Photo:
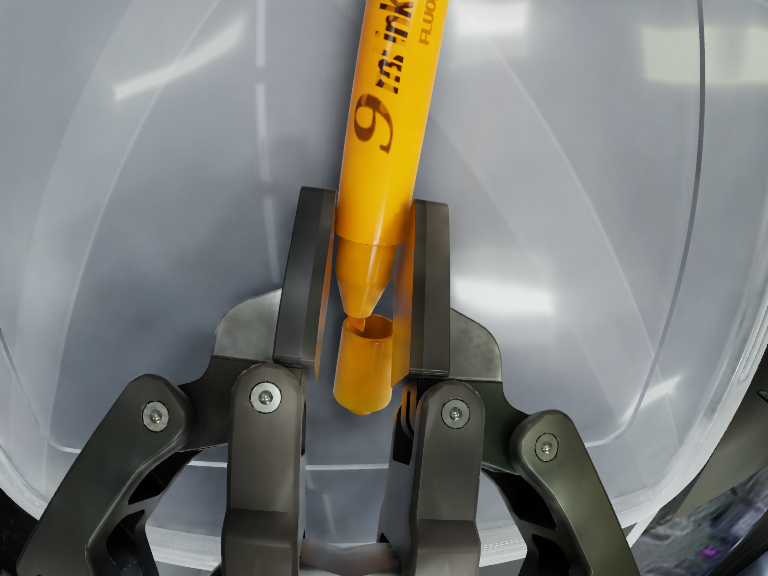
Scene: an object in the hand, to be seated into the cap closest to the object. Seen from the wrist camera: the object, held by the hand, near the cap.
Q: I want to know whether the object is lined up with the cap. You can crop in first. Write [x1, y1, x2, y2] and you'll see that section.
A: [180, 180, 400, 400]
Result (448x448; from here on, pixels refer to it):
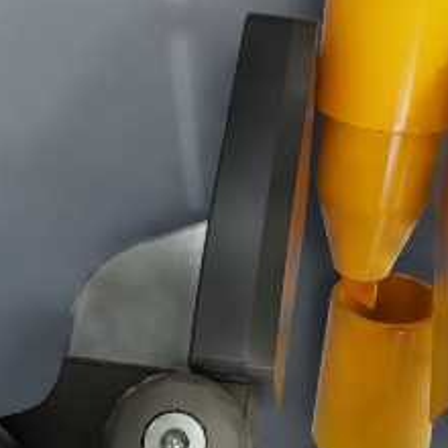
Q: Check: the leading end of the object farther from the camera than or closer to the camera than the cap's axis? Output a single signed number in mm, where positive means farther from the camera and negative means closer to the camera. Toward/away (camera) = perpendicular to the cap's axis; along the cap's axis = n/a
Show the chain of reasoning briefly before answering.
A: Leading end at (360, 303), cap at (389, 297)
Gap along the axis ≈ 2.2 mm
Pushed straight in, it lands at (359, 318)
Its miss has a component of 23.7 px closer to the camera
Scale that way ≈ 3.75 px/mm
Offset = 23.7 / 3.75 = 6.3 mm
So: -6.3
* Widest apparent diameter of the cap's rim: 99 px
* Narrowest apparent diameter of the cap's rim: 49 px
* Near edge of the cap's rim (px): (386, 323)
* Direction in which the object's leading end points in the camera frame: [-0.16, 0.90, 0.40]
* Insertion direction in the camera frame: [-0.13, 0.91, 0.40]
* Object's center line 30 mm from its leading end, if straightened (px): (387, 78)
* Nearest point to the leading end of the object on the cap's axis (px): (390, 283)
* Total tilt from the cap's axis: 2°
